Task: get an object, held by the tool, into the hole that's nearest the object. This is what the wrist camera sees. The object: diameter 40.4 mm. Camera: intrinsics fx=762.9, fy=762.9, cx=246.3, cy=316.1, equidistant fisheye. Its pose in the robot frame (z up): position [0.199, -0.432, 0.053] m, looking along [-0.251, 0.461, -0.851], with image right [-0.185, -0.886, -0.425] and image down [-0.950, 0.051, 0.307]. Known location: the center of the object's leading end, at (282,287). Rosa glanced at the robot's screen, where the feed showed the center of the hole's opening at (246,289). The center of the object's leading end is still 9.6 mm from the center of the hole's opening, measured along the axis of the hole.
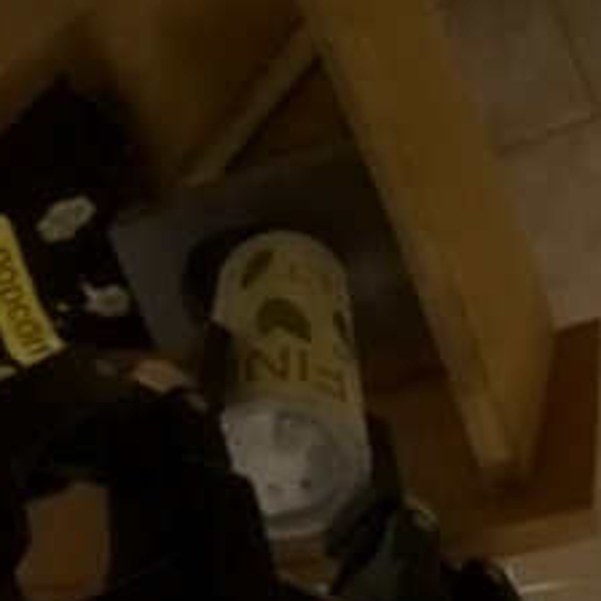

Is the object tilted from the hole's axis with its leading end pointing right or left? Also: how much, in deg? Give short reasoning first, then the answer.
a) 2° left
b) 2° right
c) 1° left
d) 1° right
Leading end at (282,287)
50 mm back along its center line: (280,371)
If it were straight, that would be at (275,364)
The difference has a component of 6.2 px right
At about 3.83 px/mm, that's 6.2 / 3.83 = 1.6 mm
Its tail end leans asin(1.6 / 50) = 2° that way, so its leading end points left
Answer: a
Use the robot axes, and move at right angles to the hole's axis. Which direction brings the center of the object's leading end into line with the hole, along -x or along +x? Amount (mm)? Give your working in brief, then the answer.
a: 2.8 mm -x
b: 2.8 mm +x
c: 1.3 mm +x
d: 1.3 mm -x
Move right ≈ -11.6 mm, along [-0.31, -0.88, -0.36]
Move to the far side ≈ 6.9 mm, along [-0.93, 0.35, -0.05]
x: -11.6 × -0.31 + 6.9 × -0.93 = -2.8 mm
Answer: a
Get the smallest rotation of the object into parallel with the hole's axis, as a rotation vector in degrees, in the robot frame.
[-1, 3, 1]
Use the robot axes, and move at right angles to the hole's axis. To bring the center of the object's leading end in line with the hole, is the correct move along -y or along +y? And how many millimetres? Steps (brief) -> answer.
Move right ≈ -11.6 mm, along [-0.31, -0.88, -0.36]
Move to the far side ≈ 6.9 mm, along [-0.93, 0.35, -0.05]
y: -11.6 × -0.88 + 6.9 × 0.35 = 12.6 mm
Answer: +y, 12.6 mm
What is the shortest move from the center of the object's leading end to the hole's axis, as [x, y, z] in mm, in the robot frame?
[-2.8, 12.6, 3.8]
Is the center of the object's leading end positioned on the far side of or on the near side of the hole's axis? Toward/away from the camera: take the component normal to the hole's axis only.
Near side
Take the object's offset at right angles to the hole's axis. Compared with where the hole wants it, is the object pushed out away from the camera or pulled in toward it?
Pulled in
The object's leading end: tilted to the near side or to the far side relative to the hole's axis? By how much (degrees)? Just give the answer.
Near side, 2°
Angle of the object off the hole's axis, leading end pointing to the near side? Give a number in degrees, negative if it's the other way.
2
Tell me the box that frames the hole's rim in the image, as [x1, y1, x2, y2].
[180, 225, 314, 349]
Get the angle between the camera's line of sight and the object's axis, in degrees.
26°
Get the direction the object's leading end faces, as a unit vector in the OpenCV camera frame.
[0.05, -0.48, 0.88]
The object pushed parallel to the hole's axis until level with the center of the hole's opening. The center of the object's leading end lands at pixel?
(283,275)
